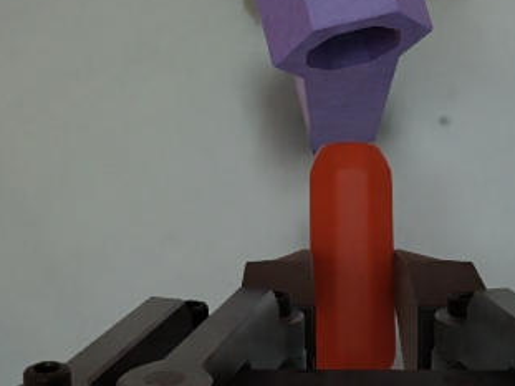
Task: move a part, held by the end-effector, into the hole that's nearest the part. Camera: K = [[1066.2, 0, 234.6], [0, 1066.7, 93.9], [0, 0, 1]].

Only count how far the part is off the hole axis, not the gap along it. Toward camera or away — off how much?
12.7 mm away from the camera.
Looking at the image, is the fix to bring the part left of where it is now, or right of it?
The fix is to bring it right.
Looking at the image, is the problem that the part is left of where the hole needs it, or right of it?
It's left of it.
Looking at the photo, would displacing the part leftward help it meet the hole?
No
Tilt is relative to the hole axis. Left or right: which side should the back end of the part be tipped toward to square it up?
Right
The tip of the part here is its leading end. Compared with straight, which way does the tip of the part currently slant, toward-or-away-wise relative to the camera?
Toward the camera
